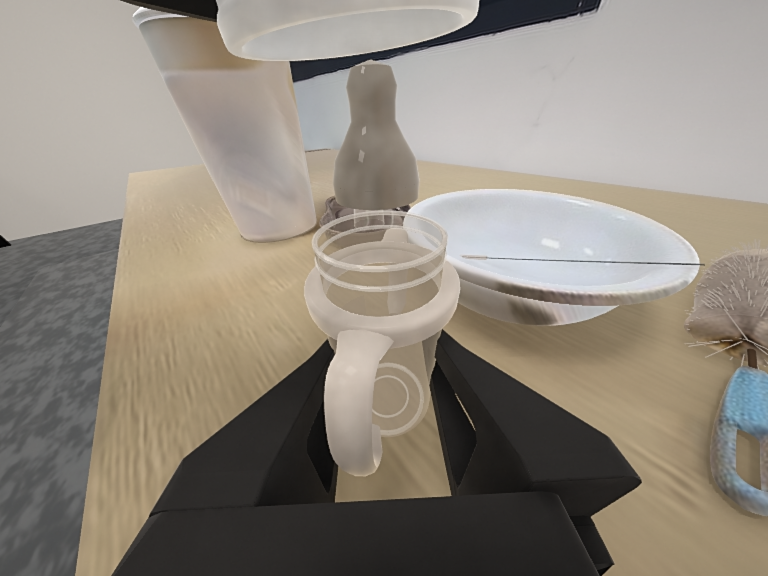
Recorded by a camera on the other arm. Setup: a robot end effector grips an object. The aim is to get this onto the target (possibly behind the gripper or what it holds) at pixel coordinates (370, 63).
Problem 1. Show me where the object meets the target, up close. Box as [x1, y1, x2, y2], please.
[150, 0, 550, 400]
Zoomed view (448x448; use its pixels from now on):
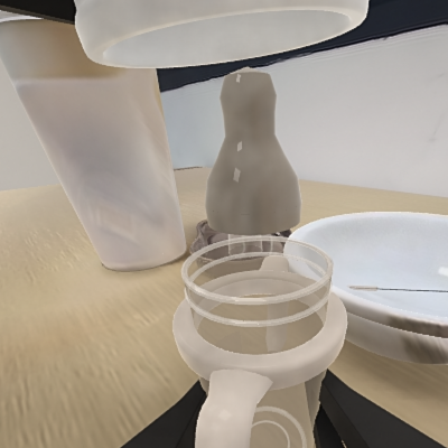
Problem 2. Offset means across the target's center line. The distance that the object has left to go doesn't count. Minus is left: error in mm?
-3.6 mm
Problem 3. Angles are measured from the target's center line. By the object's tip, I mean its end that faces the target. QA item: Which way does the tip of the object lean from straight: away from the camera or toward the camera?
The tip leans 4° away from the camera.
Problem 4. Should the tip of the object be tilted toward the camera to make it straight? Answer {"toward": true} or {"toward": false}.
{"toward": true}
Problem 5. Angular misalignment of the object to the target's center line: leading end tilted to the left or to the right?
right
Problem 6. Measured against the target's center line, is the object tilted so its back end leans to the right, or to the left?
left
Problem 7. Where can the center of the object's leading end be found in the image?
(227, 47)
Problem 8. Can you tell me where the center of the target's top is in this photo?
(247, 71)
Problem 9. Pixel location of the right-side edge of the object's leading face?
(358, 27)
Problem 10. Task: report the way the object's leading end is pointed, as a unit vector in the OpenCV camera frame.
[0.11, 0.75, 0.66]
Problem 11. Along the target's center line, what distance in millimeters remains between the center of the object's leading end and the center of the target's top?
3.7 mm
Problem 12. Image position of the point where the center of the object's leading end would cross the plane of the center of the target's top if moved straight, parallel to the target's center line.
(229, 72)
